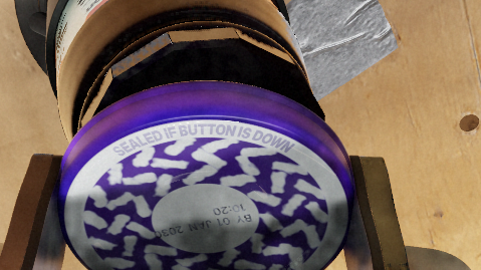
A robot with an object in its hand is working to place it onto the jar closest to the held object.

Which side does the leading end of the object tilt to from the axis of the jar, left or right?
Right
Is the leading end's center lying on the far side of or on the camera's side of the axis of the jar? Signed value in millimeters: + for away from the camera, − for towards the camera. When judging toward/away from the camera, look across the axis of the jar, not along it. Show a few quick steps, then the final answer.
Leading end at [204, 192], jar at [206, 154]
Gap along the axis ≈ 12.2 mm
Pushed straight on, it lands at [196, 166]
Its miss has a component of 8.4 px away from the camera
Scale that way ≈ 3.55 px/mm
Offset = 8.4 / 3.55 = 2.4 mm
Final answer: 2.4
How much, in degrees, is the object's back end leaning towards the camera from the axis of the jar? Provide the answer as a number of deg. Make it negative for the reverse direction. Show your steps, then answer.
Leading end at [204, 192]
10 mm back along its center line: [205, 226]
If it were straight, that would be at [213, 216]
The difference has a component of 8.1 px away from the camera
At about 3.8 px/mm, that's 8.1 / 3.8 = 2.1 mm
Its back end leans asin(2.1 / 10) = 12° that way, so its leading end points towards the camera
Final answer: -12
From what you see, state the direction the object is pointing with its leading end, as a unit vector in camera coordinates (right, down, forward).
[0.02, -0.64, 0.77]
